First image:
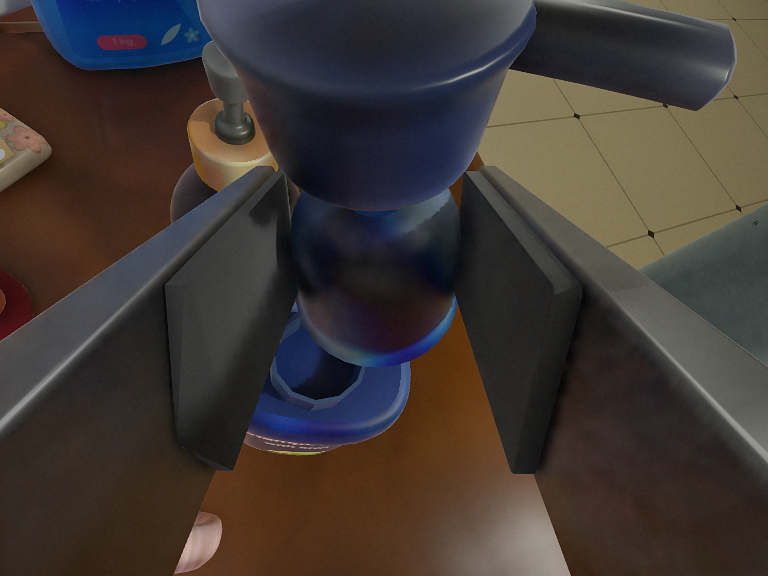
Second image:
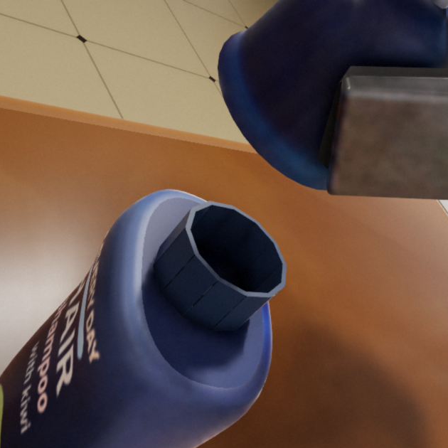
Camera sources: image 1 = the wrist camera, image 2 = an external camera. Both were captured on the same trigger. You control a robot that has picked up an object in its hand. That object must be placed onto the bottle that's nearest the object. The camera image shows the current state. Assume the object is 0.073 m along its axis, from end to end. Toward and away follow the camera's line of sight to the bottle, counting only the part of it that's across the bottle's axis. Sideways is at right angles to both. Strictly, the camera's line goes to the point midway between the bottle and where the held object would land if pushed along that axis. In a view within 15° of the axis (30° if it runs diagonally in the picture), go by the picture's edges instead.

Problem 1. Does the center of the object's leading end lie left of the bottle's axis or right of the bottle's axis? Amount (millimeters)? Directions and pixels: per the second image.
Left, 12.0 mm
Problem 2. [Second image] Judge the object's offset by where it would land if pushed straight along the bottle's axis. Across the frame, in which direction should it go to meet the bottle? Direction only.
right
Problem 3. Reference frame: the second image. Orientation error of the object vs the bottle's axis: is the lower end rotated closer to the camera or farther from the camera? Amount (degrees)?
Farther, 14°
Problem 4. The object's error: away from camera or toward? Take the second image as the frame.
Away from the camera.
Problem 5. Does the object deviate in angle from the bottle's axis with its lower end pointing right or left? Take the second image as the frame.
Left
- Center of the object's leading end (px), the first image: (377, 287)
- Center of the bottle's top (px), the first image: (320, 353)
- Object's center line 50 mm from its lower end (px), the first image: (374, 141)
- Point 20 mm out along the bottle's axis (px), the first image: (330, 336)
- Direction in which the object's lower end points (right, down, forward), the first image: [-0.01, 0.43, 0.90]
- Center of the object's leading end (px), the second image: (297, 109)
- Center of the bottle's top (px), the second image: (239, 247)
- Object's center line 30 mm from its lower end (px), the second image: (393, 22)
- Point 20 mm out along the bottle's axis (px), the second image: (284, 199)
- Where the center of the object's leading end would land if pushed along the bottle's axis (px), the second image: (208, 213)
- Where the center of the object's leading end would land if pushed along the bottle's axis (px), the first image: (348, 331)
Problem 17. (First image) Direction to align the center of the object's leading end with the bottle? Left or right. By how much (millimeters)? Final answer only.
Left, 4.1 mm
